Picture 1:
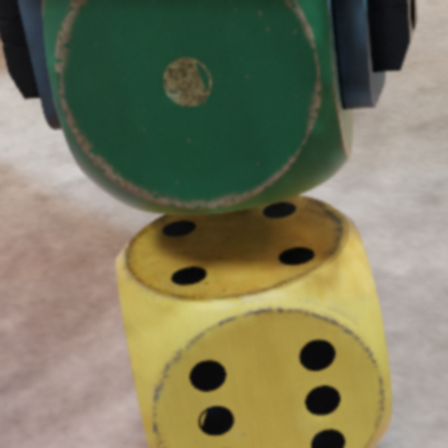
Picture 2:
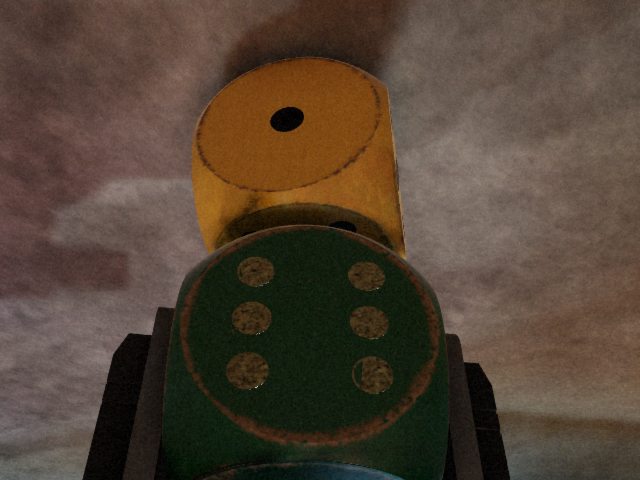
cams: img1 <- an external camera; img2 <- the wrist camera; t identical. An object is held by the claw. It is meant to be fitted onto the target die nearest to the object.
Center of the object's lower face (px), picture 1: [228, 172]
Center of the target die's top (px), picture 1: [235, 241]
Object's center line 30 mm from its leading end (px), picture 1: [205, 18]
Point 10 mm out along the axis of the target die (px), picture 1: [228, 196]
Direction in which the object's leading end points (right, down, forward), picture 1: [0.13, 0.87, 0.48]
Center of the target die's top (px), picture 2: [306, 259]
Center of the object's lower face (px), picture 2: [305, 290]
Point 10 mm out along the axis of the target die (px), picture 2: [306, 294]
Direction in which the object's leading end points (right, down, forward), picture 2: [0.00, -0.75, 0.66]
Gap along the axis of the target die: 12 mm
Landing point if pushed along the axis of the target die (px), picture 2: [306, 246]
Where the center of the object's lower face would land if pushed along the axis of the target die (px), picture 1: [237, 228]
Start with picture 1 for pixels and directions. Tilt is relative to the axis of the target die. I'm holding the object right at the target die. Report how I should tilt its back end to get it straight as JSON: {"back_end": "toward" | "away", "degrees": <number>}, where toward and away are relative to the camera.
{"back_end": "toward", "degrees": 5}
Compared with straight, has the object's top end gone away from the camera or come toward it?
Away
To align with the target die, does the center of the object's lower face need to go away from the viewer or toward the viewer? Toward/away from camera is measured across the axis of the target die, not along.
Toward
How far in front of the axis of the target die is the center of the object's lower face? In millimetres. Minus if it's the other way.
-6
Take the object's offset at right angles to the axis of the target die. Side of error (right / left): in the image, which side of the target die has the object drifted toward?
Right
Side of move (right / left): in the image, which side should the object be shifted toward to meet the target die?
Left
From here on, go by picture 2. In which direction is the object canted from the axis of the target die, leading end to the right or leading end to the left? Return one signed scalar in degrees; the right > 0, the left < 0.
0
